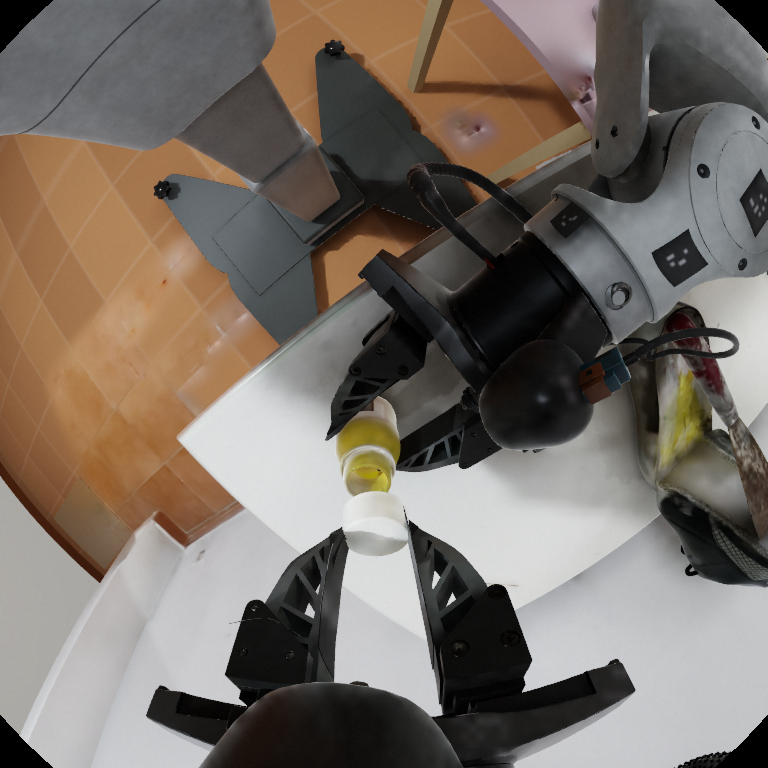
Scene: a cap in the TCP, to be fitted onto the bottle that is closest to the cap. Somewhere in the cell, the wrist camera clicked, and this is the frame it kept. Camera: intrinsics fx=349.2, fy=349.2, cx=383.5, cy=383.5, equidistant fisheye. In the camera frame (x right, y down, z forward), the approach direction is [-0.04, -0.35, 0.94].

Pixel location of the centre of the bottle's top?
(369, 484)

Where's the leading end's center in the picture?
(375, 512)

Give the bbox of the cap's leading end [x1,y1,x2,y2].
[343, 490, 407, 531]

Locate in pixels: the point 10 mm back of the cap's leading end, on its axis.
(375, 528)

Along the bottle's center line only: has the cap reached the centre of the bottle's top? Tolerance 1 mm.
no

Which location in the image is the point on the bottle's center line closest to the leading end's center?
(369, 512)

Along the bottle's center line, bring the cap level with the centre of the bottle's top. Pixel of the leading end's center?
(374, 484)

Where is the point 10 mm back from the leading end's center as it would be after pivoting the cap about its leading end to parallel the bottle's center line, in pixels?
(375, 526)

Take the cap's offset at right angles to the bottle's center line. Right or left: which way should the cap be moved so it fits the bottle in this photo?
left

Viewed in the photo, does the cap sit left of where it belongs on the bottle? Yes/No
No

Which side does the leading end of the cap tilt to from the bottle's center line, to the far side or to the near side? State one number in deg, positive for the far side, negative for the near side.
-8

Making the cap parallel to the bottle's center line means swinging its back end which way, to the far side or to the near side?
near side

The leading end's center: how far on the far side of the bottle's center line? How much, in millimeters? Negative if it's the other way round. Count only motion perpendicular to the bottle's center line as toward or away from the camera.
0.0

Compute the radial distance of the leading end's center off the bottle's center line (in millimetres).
2.9 mm
